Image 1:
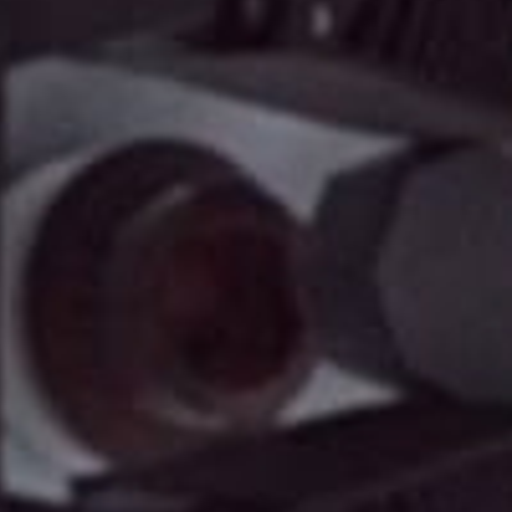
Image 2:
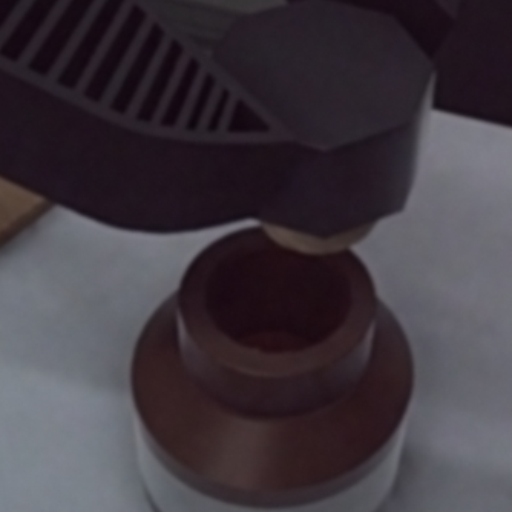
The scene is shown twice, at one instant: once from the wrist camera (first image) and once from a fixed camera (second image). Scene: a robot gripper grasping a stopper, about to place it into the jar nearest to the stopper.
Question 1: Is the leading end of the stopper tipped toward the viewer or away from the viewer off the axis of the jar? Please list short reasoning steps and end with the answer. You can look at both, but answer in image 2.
If it were straight, the stopper would be seen about 45° from end-on
It's seen about 42° from end-on
Its rear end leans 45 - 42 = 3° toward the viewer, so its leading end points away from the viewer
So: away
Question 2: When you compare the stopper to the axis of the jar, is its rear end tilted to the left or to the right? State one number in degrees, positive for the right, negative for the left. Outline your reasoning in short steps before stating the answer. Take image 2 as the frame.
Leading end at (318,207)
20 mm back along its center line: (319,114)
If it were straight, that would be at (326,110)
The difference has a component of 6.9 px to the left
At about 6.96 px/mm, that's 6.9 / 6.96 = 1.0 mm
Its rear end leans asin(1.0 / 20) = 3° that way, so its leading end points to the right
So: -3
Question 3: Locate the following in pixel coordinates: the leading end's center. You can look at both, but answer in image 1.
(348,271)
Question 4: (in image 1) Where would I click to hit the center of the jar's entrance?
(236,302)
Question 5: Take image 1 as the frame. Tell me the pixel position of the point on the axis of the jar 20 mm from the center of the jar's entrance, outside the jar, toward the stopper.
(310,294)
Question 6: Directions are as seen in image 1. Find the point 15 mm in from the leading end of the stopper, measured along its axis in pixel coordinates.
(414,271)
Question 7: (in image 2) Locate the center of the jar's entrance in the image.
(278,293)
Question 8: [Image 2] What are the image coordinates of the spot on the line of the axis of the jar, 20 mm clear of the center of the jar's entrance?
(282,212)
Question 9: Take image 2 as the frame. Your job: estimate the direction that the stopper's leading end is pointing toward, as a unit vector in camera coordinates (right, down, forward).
[-0.07, 0.69, 0.72]
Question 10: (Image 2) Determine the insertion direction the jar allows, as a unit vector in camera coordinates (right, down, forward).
[-0.12, 0.72, 0.68]
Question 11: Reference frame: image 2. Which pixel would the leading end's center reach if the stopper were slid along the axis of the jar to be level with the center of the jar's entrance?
(310,299)
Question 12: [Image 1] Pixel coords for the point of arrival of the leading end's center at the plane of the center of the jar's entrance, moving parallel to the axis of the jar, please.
(264,281)
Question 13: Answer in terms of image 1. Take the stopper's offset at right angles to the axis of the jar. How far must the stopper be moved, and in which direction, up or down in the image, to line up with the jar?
2.5 mm down
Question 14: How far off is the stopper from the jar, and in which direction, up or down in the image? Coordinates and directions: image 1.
2.5 mm up
